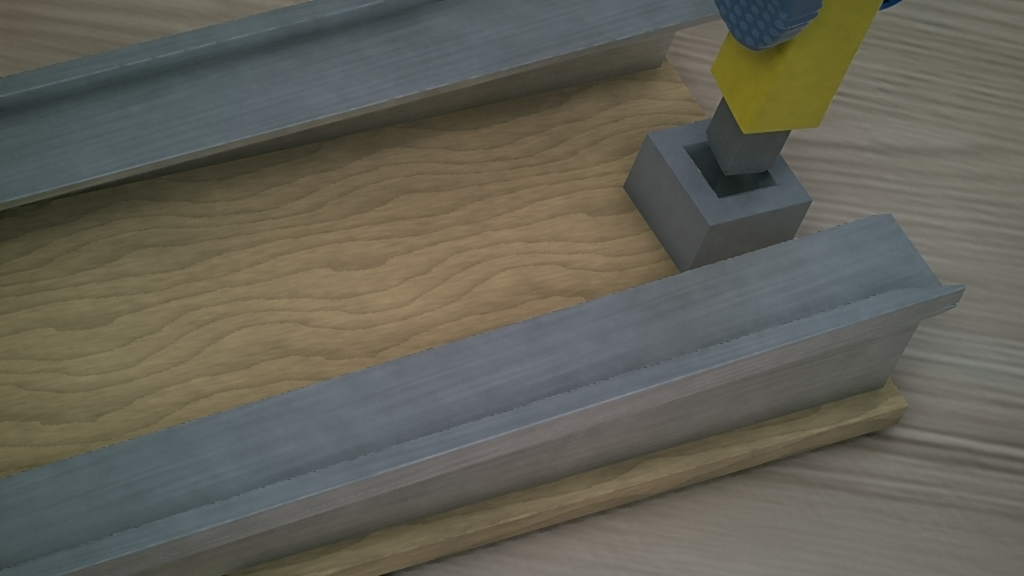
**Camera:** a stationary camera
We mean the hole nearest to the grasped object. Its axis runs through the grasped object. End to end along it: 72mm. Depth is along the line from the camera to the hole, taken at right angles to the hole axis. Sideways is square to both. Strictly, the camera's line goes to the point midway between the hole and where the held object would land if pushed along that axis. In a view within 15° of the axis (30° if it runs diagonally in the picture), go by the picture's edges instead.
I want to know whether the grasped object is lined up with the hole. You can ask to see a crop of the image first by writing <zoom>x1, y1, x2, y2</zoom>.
<zoom>630, 0, 850, 220</zoom>
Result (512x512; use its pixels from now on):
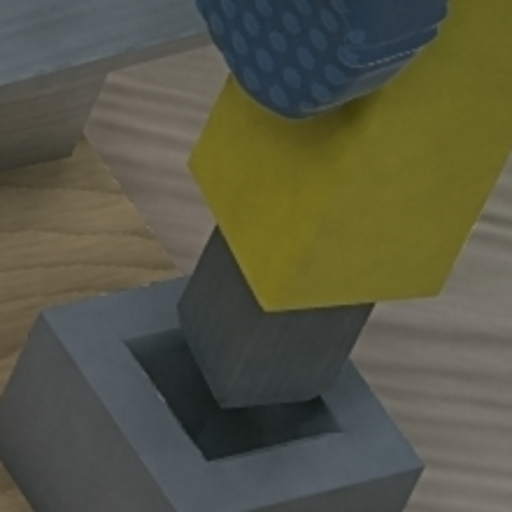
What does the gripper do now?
Twist the grasped object 8° counterclockwise, as seen from its rear end. Then slide it straight in.
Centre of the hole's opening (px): [233, 386]
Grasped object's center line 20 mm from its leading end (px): [316, 222]
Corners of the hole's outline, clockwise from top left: [128, 343], [257, 313], [338, 429], [209, 460]
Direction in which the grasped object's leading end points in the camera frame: [-0.28, 0.64, 0.71]
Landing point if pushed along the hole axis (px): [235, 387]
